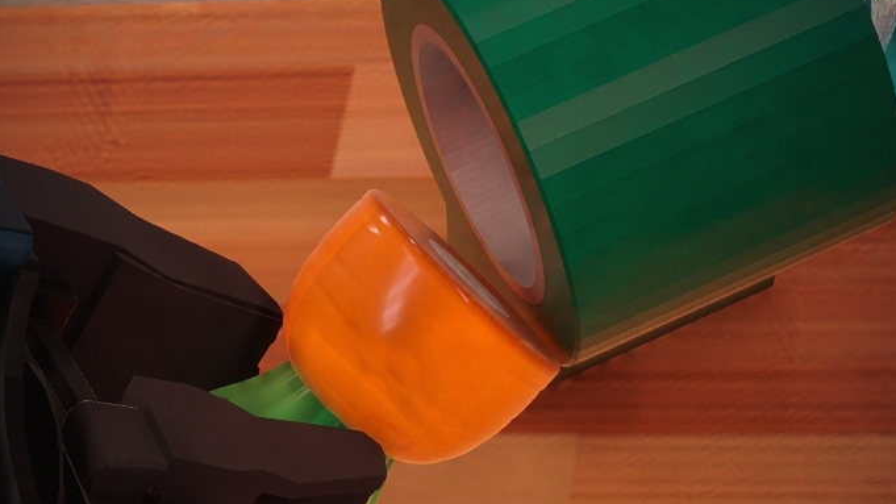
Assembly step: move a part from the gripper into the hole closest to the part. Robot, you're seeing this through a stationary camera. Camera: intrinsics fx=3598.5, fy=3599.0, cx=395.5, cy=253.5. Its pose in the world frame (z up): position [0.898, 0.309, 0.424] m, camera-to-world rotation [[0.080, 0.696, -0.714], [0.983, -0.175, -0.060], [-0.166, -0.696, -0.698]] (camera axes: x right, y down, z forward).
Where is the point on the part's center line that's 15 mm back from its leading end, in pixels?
(392, 351)
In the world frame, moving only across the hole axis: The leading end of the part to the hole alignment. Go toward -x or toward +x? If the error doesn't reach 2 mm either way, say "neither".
-x
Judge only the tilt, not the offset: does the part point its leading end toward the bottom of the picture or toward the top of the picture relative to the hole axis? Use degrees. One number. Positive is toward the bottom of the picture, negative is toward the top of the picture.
-22
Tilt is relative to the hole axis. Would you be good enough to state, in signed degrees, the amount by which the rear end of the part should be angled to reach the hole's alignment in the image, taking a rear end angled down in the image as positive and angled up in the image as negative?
-22°
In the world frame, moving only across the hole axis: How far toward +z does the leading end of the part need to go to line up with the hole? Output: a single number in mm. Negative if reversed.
7.1
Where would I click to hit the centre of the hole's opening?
(475, 163)
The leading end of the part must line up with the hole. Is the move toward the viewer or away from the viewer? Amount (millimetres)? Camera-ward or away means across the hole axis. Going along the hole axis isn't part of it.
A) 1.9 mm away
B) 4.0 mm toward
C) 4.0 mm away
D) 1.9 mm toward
C
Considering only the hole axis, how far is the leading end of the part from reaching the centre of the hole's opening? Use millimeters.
8.4 mm
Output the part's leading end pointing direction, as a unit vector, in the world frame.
[-0.37, 0.81, 0.45]
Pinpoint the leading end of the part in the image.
(466, 275)
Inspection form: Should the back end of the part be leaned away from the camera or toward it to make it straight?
The back end should be leaned 16° toward the camera.
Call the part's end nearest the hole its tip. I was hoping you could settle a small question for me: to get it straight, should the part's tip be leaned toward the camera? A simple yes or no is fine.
No
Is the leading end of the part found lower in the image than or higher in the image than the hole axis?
Lower
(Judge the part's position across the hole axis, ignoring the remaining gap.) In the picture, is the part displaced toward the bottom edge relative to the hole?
Yes
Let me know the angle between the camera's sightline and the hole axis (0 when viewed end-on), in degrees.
78
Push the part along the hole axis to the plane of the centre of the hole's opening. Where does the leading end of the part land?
(520, 251)
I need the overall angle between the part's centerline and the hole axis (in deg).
27
